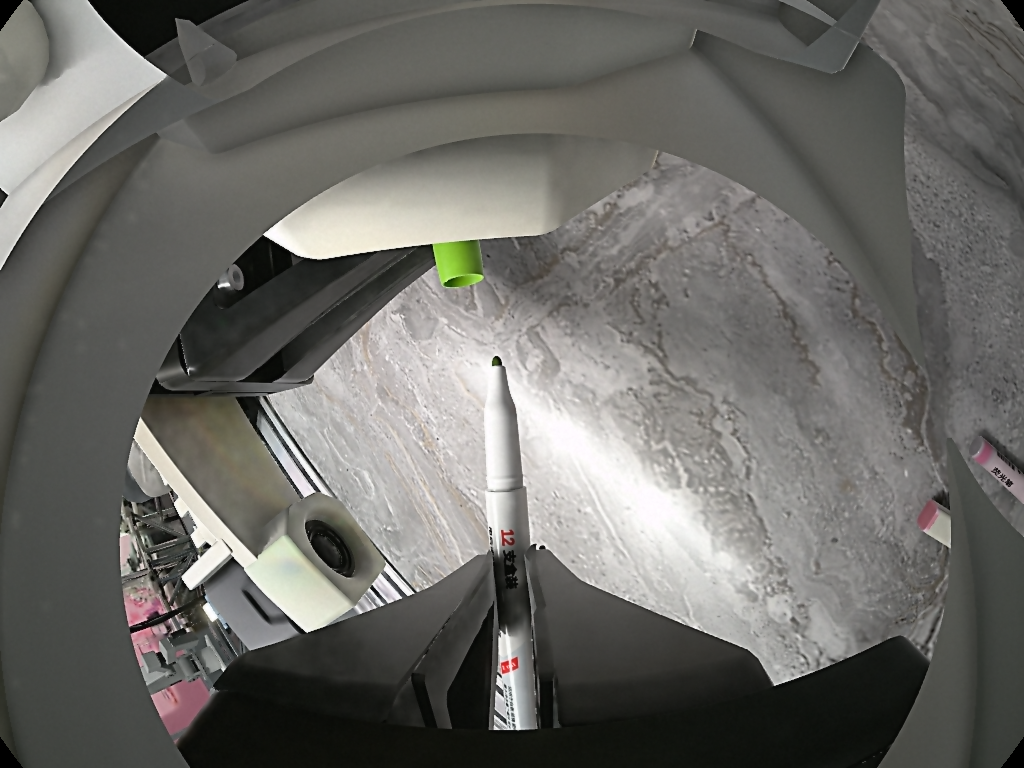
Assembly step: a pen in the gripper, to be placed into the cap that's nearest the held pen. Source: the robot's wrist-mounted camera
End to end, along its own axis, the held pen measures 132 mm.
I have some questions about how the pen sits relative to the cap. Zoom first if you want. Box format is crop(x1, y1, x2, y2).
crop(350, 190, 660, 500)
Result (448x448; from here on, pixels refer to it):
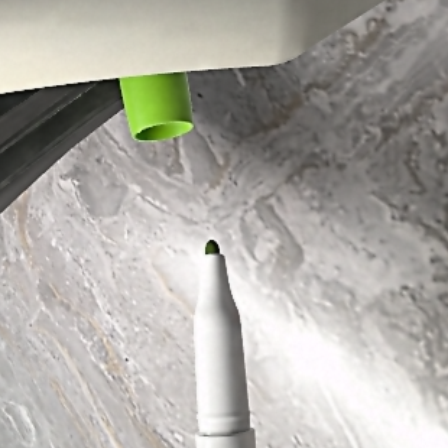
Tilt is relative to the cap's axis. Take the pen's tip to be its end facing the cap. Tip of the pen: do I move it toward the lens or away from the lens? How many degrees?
Toward the lens, 4°
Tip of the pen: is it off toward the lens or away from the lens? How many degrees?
Away from the lens, 4°
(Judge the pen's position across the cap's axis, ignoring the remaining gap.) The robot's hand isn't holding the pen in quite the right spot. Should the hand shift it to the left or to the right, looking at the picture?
It should shift it to the left.
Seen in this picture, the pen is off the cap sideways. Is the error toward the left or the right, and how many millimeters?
Toward the right, 4.6 mm
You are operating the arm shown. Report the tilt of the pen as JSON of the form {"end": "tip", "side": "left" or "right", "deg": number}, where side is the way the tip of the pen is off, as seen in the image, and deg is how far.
{"end": "tip", "side": "right", "deg": 7}
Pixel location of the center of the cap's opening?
[163, 131]
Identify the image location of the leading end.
[211, 239]
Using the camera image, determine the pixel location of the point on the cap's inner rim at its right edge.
[190, 126]
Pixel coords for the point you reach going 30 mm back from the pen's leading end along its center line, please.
[224, 417]
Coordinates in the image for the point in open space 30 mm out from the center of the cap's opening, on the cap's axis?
[196, 301]
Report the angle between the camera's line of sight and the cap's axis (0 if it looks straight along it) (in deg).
74°
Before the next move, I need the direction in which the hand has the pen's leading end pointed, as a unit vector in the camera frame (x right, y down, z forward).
[-0.07, -0.99, 0.10]
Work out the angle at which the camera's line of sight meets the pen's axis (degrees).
81°
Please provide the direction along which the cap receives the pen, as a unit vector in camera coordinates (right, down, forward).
[-0.20, -0.98, 0.02]
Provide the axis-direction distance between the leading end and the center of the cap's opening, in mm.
20.2 mm
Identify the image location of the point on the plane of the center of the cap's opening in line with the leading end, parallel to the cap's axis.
[189, 126]
